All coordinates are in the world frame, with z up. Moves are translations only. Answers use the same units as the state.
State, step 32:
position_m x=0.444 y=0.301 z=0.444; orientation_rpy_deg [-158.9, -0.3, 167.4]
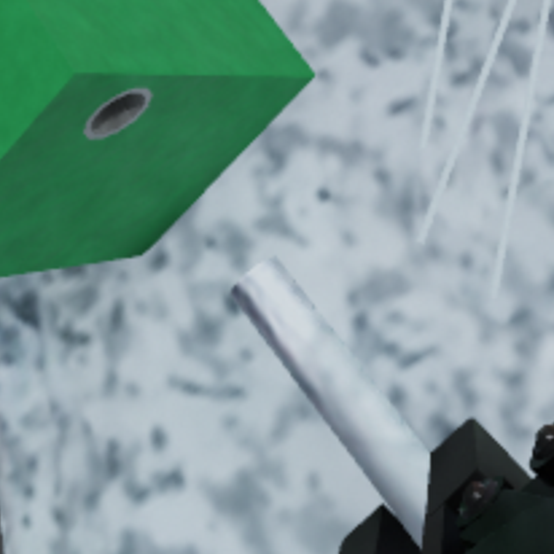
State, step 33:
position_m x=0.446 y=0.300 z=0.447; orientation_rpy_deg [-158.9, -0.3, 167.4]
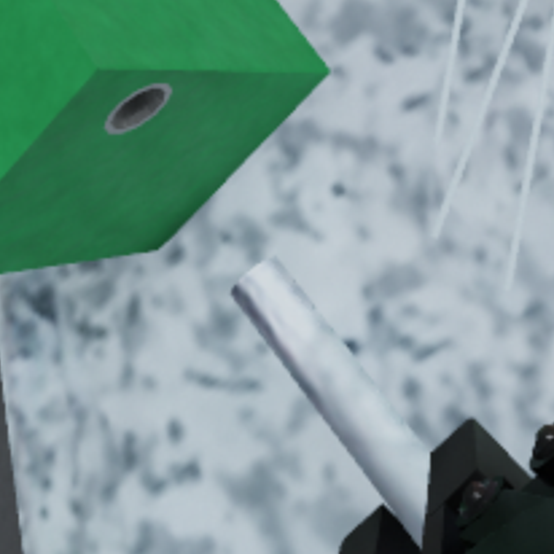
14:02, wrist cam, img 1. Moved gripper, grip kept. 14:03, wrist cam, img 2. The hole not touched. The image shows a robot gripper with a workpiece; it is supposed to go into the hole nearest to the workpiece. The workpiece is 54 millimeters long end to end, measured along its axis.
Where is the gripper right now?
x=0.446 y=0.300 z=0.447

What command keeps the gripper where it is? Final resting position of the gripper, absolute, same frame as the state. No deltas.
x=0.446 y=0.300 z=0.447
